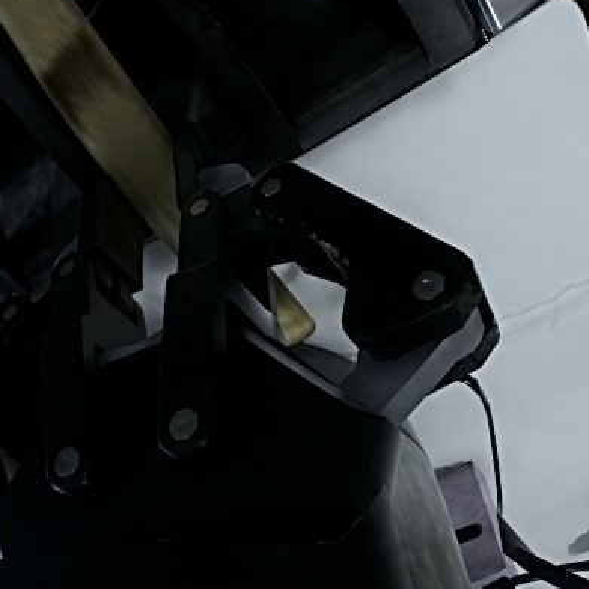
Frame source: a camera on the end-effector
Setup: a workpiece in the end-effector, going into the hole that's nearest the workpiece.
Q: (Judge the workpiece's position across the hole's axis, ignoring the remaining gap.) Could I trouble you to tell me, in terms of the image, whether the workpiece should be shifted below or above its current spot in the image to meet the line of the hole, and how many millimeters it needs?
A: Below, 22 mm
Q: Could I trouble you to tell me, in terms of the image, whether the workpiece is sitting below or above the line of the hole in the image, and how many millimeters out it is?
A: Above, 22 mm
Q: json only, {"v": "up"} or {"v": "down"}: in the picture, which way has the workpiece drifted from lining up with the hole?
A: {"v": "up"}
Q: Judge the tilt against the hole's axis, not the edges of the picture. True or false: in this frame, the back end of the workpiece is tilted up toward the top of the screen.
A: False
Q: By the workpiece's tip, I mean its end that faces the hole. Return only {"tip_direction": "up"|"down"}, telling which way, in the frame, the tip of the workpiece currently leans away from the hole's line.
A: {"tip_direction": "up"}
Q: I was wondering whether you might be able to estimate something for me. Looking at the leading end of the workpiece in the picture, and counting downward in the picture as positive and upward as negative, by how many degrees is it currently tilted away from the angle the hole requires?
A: -4°
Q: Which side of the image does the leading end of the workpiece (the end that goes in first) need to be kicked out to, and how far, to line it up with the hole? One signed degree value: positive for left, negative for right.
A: -4°
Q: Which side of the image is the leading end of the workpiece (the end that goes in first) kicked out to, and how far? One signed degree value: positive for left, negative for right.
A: 4°
